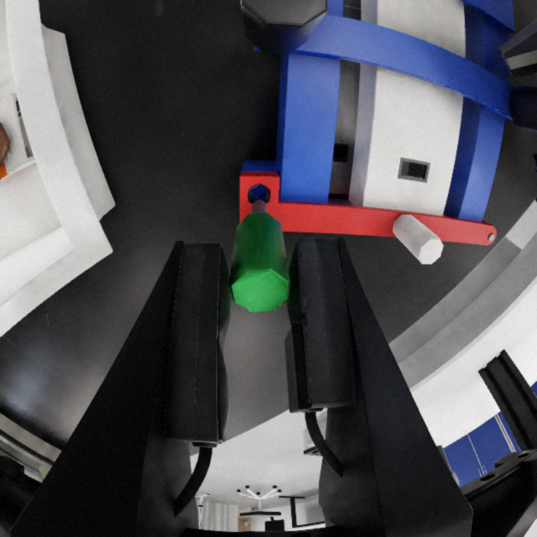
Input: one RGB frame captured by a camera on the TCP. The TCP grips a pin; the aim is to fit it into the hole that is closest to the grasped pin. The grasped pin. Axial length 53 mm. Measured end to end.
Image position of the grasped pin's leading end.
[259, 202]

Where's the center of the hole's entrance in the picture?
[259, 195]

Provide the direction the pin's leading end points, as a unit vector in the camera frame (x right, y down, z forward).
[-0.03, -0.60, 0.80]

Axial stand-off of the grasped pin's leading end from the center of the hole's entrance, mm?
3.1 mm

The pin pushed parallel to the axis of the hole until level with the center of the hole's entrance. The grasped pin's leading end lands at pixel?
[259, 200]

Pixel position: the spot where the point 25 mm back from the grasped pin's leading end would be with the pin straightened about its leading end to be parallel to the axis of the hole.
[259, 226]

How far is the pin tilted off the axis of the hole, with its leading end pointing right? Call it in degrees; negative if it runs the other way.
0

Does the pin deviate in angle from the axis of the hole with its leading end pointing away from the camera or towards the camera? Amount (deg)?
5° towards

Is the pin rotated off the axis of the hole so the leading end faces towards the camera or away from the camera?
Towards

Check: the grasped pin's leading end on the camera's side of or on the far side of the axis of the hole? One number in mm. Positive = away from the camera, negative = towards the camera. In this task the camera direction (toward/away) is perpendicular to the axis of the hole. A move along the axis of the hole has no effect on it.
2.1

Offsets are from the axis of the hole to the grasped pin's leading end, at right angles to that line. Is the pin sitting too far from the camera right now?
Yes
